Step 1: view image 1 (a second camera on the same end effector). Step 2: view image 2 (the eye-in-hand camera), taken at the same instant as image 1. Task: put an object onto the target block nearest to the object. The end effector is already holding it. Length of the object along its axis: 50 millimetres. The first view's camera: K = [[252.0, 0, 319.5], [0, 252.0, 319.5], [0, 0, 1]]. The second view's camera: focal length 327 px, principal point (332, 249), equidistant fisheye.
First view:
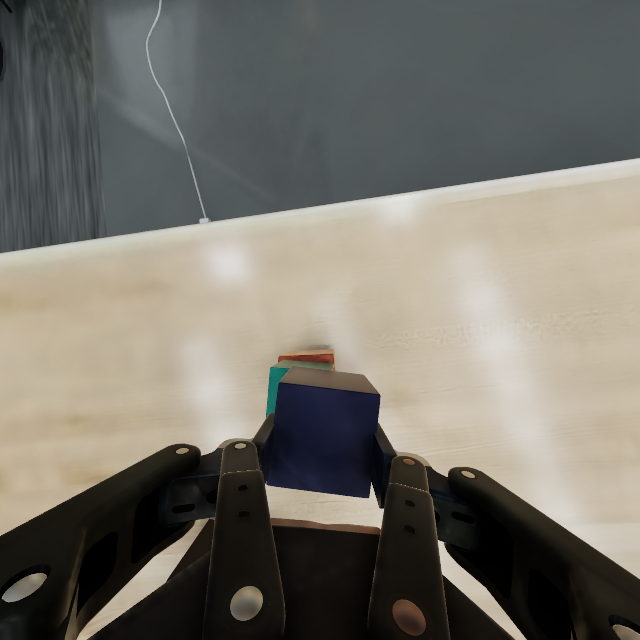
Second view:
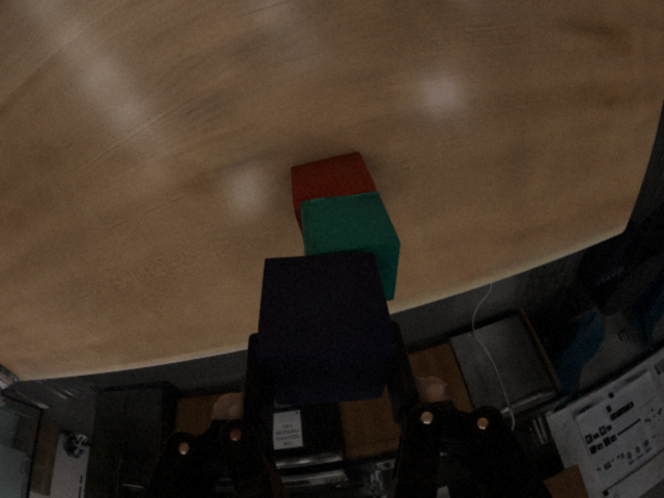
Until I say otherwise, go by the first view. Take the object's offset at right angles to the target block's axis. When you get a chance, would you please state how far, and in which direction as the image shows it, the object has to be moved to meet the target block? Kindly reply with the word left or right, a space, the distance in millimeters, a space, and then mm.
left 16.6 mm
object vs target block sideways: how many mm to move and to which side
16.6 mm, left
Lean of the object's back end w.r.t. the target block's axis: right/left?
Right
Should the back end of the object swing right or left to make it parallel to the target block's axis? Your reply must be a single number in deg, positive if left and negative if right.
+3
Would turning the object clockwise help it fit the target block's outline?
No.
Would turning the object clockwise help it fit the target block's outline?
No.
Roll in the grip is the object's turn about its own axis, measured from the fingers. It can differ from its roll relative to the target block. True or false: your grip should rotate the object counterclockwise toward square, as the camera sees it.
True
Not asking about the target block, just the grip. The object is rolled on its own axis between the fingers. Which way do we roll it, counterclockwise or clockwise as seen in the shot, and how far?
Counterclockwise, 2°
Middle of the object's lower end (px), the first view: (323, 406)
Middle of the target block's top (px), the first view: (299, 401)
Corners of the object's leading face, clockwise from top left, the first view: (291, 365), (364, 374), (356, 448), (282, 438)
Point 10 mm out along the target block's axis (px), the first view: (297, 405)
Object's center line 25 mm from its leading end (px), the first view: (323, 420)
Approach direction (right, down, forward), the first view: [0.07, 0.04, 1.00]
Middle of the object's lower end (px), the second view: (321, 290)
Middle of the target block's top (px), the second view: (354, 280)
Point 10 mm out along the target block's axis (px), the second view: (357, 295)
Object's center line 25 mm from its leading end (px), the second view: (324, 332)
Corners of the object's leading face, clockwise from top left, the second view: (264, 257), (374, 250), (367, 316), (279, 321)
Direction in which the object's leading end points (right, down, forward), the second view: [-0.07, -0.67, 0.74]
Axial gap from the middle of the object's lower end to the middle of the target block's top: 4.0 mm
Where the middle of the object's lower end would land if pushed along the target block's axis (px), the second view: (321, 284)
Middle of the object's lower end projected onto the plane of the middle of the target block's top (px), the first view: (323, 404)
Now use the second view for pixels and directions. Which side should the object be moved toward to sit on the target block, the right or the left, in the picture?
right
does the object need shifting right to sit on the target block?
yes
